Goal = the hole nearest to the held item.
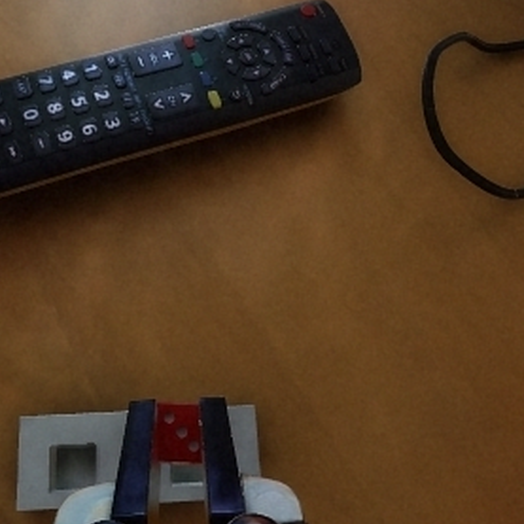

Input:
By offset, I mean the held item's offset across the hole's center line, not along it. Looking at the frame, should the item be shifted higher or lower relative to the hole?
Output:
Lower

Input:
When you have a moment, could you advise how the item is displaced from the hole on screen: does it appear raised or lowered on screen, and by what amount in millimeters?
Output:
Raised, 10.3 mm

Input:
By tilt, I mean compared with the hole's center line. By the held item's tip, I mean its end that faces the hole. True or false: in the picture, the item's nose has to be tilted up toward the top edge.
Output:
True

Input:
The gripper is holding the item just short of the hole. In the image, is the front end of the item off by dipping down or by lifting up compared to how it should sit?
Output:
down

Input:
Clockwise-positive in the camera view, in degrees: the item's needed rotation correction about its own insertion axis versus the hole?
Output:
-6°

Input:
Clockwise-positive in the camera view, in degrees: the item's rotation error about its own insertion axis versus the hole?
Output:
6°

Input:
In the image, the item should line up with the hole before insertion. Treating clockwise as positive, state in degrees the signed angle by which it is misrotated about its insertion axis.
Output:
+6°

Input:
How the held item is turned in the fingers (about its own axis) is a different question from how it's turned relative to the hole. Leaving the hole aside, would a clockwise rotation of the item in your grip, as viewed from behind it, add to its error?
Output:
Yes

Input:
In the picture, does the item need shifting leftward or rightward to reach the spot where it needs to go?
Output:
It needs shifting rightward.
